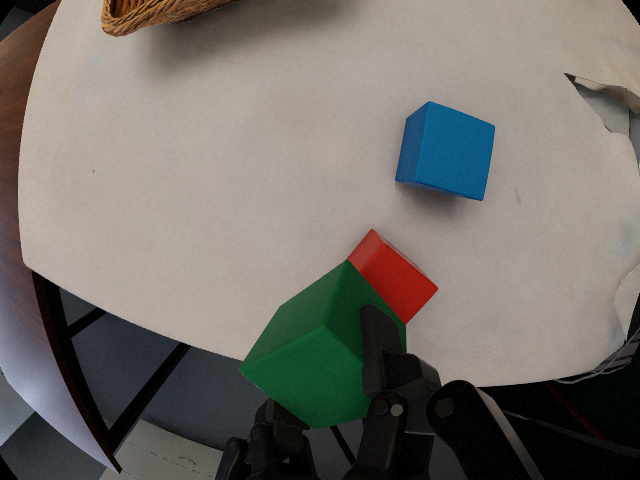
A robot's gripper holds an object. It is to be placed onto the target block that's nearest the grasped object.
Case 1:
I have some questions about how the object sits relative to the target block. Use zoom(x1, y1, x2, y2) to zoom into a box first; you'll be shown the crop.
zoom(190, 170, 500, 480)
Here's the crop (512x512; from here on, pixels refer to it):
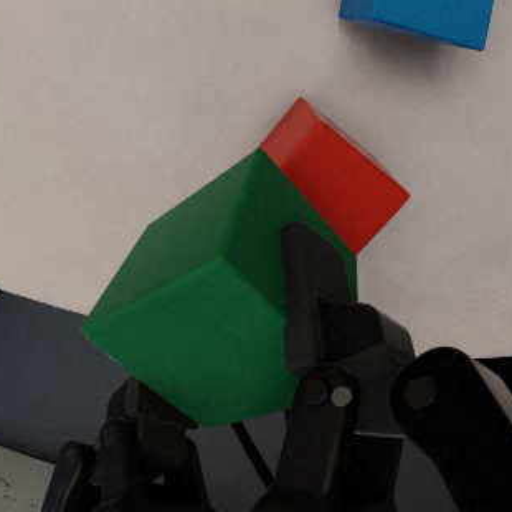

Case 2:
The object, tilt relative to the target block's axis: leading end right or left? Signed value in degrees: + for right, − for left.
14

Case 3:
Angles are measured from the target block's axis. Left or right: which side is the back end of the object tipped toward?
Left

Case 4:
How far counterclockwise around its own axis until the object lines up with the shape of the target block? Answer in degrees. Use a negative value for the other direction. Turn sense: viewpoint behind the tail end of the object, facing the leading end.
11

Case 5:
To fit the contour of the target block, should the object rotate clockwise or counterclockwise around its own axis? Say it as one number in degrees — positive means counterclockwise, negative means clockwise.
11

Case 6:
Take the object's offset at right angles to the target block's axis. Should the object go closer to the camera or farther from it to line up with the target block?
Farther

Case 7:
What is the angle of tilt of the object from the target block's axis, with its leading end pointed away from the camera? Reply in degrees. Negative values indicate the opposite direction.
-4

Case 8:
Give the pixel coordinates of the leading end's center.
[249, 242]

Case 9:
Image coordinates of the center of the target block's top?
[326, 210]

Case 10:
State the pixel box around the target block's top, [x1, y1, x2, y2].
[233, 120, 412, 285]

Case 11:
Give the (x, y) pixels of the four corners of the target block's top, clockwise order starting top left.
[320, 120], [412, 196], [328, 285], [233, 222]

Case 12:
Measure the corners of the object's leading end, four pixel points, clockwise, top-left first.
[146, 224], [260, 144], [358, 256], [240, 315]

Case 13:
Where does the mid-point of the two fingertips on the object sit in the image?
[234, 273]

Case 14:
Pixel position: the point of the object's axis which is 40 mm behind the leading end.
[220, 336]

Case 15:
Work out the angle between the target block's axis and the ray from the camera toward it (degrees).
28°

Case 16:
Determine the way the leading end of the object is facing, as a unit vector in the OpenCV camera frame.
[0.24, -0.35, 0.90]

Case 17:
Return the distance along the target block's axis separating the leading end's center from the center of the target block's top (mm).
25 mm

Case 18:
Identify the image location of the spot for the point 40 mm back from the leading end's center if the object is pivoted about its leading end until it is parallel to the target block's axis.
[255, 323]

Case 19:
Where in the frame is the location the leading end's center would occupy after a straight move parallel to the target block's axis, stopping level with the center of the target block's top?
[247, 209]

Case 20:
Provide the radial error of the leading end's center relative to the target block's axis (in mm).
30 mm
